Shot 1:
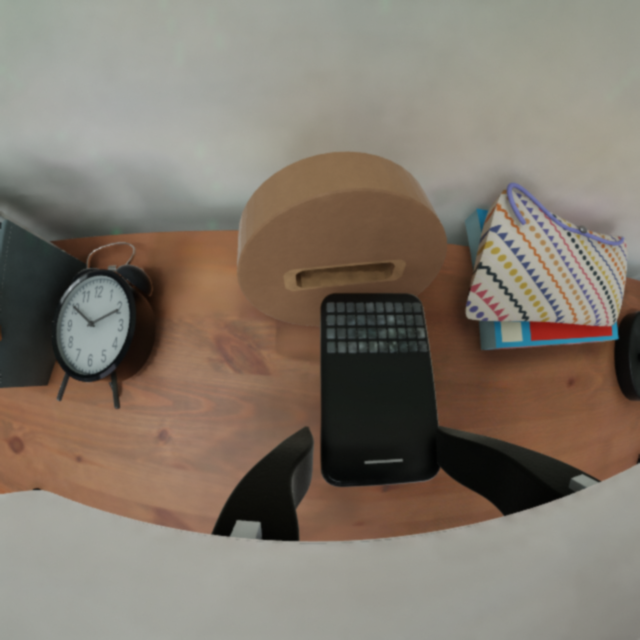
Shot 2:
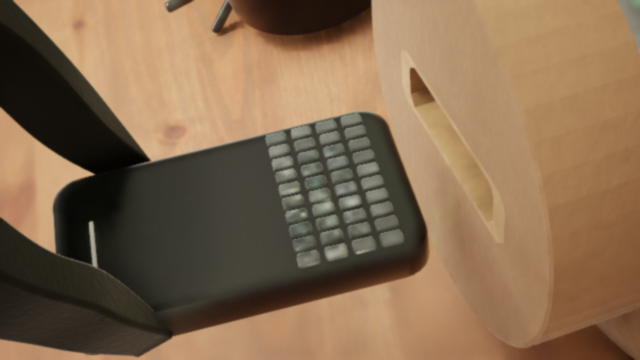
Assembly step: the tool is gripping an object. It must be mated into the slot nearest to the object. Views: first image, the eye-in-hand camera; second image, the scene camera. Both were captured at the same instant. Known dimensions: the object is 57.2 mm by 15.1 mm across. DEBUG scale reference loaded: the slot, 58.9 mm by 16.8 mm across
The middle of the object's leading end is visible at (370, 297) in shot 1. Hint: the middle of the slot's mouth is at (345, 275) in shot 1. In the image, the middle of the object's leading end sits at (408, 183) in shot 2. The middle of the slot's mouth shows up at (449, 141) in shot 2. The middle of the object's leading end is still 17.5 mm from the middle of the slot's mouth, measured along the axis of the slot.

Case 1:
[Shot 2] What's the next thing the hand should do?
Swing the object's tail end 4° toward the bottom of the picture and 7° to the near side, pivoting on its leading end. Move the object 7.9 mm toward the top of the picture and 8.0 mm to the far side. Then guide it straight in.
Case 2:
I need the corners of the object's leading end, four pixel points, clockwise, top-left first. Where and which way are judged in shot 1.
(327, 291), (415, 291), (409, 302), (327, 302)
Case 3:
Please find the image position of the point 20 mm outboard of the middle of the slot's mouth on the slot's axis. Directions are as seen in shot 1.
(352, 303)
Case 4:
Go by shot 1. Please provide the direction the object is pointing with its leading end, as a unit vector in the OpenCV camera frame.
[0.00, -0.89, 0.45]
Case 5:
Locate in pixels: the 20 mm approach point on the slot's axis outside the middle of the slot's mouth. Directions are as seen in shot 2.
(385, 161)
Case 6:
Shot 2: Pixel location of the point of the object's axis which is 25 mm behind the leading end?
(322, 204)
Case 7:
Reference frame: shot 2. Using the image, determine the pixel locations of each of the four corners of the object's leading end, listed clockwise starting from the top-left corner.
(385, 110), (431, 232), (433, 261), (388, 140)
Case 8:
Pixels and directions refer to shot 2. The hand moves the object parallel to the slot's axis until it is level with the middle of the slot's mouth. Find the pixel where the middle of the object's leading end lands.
(465, 165)
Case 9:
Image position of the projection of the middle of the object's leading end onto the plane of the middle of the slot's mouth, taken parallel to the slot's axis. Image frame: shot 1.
(364, 272)
